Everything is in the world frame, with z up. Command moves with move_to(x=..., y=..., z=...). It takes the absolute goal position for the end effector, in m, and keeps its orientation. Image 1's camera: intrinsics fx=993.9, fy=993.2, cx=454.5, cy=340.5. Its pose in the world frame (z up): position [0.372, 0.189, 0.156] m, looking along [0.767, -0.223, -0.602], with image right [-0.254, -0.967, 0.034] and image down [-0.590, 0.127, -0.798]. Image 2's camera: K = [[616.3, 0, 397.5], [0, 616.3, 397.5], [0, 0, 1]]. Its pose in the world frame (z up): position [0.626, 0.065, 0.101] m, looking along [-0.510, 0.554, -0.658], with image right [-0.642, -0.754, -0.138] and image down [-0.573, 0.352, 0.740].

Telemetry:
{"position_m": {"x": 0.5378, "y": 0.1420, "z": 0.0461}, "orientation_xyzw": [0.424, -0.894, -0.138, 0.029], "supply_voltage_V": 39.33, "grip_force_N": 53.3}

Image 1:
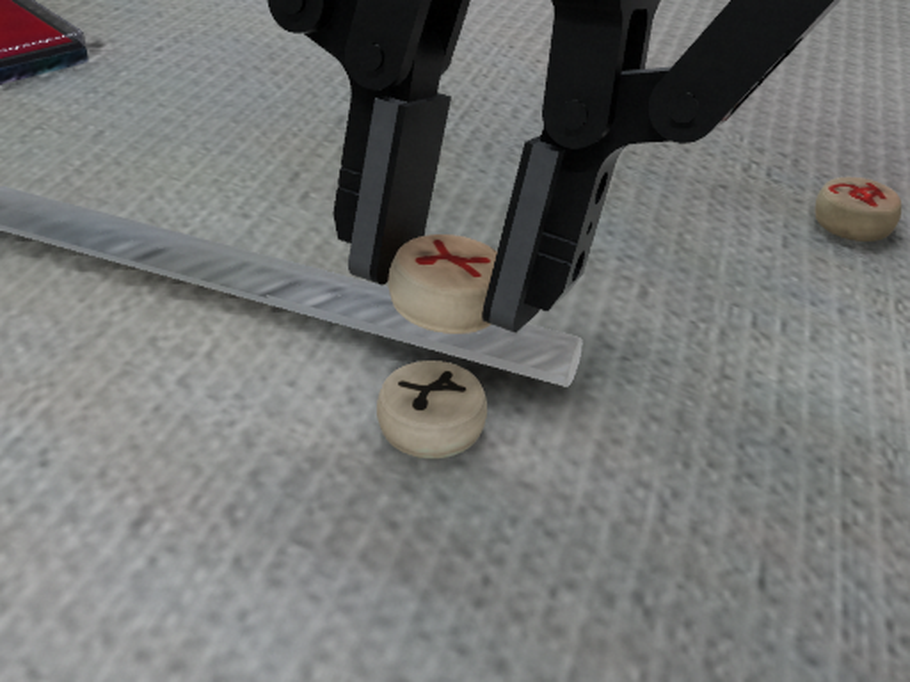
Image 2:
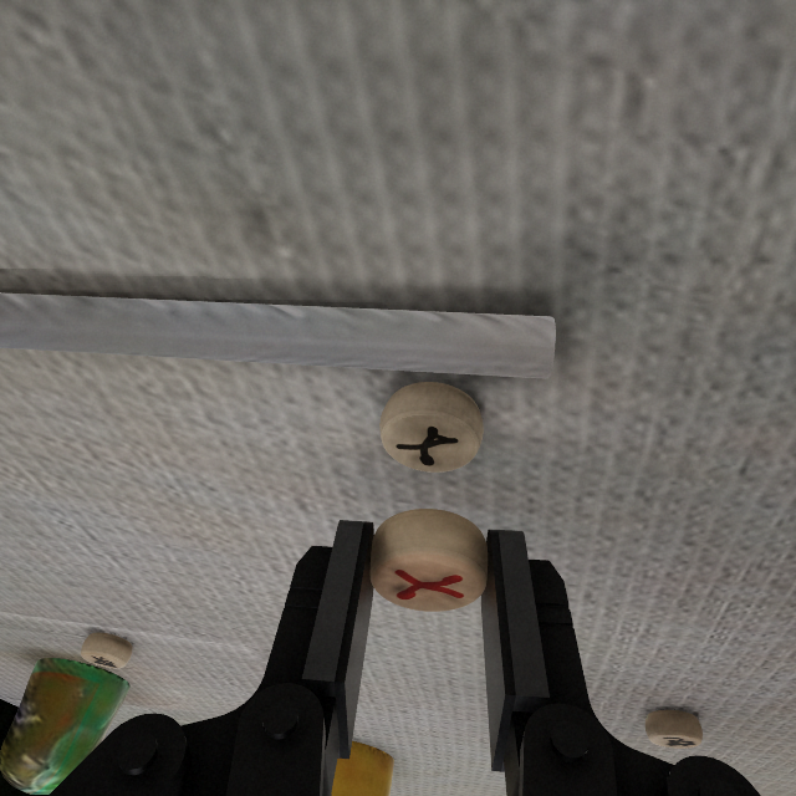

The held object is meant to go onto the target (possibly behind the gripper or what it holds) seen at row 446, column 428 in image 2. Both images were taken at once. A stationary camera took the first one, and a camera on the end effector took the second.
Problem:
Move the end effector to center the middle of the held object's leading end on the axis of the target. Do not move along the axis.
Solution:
move_to(x=0.5397, y=0.1440, z=0.0461)
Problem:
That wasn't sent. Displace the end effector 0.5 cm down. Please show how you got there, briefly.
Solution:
Now at {"x": 0.5378, "y": 0.1420, "z": 0.0461}
Move by {"x": 0.0000, "y": 0.0000, "z": -0.0050}
x: 0.5378 + 0.0000 = 0.5378
y: 0.1420 + 0.0000 = 0.1420
z: 0.0461 - 0.0050 = 0.0411
So: move_to(x=0.5378, y=0.1420, z=0.0411)
